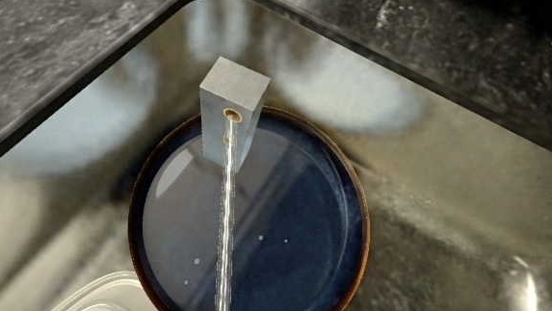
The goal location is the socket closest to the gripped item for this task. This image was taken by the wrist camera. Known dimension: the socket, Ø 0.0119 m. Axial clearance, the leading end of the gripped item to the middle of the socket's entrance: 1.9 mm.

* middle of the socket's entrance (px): (232, 115)
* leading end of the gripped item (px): (231, 117)
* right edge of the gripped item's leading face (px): (237, 118)
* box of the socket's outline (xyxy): [224, 109, 240, 121]
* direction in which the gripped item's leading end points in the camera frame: [0.02, -0.90, 0.44]
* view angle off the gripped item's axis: 58°
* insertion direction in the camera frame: [0.42, -0.80, 0.43]
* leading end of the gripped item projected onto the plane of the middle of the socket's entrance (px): (232, 115)

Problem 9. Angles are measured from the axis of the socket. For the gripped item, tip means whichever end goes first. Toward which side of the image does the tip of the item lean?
Left

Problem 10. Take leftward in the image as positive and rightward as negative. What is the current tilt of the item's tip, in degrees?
23°
